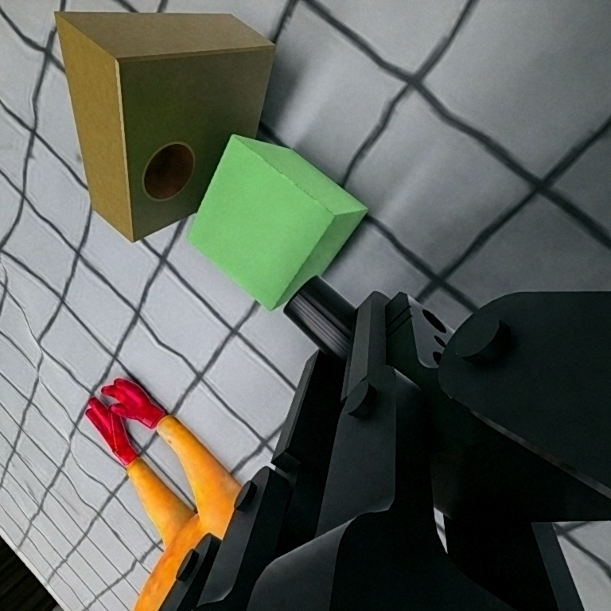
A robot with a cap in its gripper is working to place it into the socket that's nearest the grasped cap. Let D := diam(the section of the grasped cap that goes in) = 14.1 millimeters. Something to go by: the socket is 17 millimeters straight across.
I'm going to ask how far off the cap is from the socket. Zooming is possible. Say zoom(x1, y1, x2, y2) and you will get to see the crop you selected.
zoom(70, 0, 450, 380)
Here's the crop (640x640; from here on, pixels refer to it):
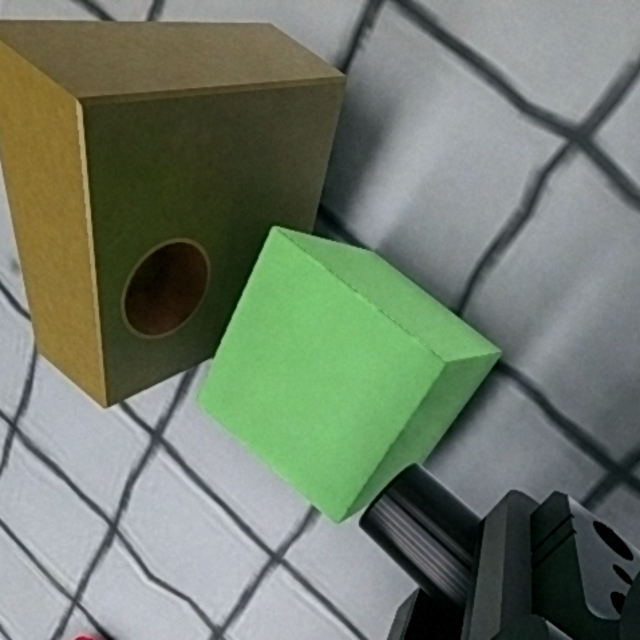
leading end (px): (386, 492)
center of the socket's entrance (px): (168, 291)
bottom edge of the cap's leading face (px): (357, 524)
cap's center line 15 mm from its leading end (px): (457, 558)
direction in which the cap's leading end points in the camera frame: [-0.73, -0.68, 0.09]
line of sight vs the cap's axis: 83°
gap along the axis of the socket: 49.9 mm
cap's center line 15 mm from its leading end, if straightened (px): (461, 553)
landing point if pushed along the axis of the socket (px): (160, 308)
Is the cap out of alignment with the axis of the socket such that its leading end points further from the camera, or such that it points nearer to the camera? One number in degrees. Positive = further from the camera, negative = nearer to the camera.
-2
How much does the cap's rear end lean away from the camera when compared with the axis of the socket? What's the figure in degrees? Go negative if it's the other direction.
2
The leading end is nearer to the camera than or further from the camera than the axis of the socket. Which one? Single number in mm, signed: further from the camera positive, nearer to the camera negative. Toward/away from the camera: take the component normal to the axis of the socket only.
1.1
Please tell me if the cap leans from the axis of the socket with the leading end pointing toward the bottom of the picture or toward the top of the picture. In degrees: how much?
up, 4°
